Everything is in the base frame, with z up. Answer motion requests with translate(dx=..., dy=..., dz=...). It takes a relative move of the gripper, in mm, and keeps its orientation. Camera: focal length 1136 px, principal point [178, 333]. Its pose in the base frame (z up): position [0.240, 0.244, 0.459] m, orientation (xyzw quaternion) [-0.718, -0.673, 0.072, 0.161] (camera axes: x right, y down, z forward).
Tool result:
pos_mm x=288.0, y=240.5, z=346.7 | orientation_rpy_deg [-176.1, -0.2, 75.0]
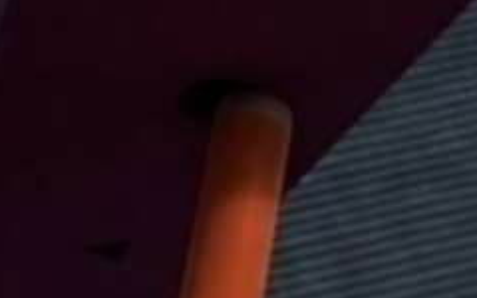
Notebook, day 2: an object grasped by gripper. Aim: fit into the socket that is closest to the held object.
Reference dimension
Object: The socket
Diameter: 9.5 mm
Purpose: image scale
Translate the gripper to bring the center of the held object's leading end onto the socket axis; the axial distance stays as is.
translate(dx=0.0, dy=-3.5, dz=-2.2)
